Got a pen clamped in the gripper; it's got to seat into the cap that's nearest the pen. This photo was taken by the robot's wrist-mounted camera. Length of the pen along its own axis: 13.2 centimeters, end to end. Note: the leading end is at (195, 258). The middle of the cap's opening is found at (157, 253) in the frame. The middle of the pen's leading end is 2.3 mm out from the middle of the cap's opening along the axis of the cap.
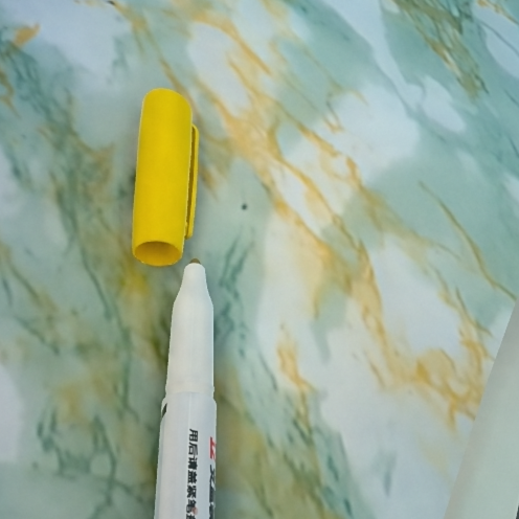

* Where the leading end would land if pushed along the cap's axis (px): (195, 249)
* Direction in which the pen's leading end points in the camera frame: [0.02, -0.84, 0.55]

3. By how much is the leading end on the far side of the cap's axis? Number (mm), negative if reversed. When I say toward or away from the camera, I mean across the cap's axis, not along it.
-2.5

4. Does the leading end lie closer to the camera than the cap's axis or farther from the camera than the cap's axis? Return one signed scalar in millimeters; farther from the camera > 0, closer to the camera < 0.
-2.5

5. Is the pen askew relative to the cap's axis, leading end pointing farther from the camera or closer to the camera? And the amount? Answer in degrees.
Farther, 3°

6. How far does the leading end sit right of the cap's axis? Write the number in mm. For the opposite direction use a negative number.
8.0

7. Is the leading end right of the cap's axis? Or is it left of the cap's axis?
Right
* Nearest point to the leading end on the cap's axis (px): (156, 262)
